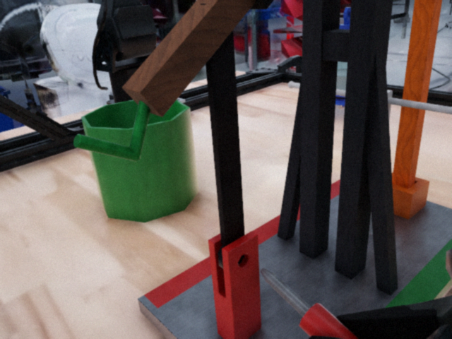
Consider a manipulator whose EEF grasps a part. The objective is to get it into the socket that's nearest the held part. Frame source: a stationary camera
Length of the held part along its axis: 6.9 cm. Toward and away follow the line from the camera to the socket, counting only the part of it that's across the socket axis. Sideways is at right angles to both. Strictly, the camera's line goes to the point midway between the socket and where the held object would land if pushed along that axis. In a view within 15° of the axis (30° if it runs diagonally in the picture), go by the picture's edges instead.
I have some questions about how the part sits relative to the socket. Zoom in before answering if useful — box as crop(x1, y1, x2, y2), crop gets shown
crop(220, 210, 320, 310)
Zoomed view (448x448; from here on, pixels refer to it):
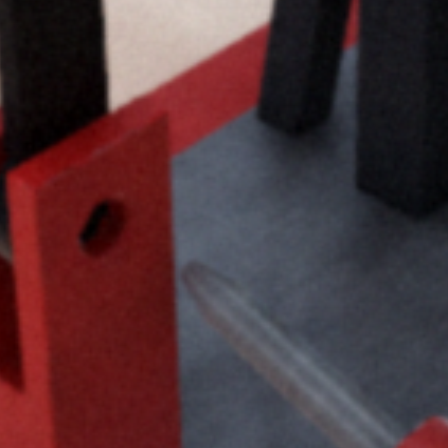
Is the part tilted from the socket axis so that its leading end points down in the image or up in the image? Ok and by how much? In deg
up, 10°
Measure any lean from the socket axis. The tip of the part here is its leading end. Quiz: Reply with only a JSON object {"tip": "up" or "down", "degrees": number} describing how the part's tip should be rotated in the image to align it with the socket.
{"tip": "down", "degrees": 10}
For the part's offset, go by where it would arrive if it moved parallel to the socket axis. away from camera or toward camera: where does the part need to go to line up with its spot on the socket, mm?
toward camera, 5.6 mm
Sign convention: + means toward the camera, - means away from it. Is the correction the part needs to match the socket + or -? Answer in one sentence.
The correction is +.
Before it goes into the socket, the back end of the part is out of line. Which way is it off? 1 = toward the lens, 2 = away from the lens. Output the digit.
2
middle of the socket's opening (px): (108, 231)
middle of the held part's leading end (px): (185, 267)
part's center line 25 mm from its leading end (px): (344, 414)
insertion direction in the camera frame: [-0.66, -0.28, 0.70]
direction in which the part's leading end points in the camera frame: [-0.65, -0.51, 0.57]
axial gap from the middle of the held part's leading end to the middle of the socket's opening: 8.2 mm
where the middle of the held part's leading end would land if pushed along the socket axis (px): (136, 236)
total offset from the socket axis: 5.7 mm
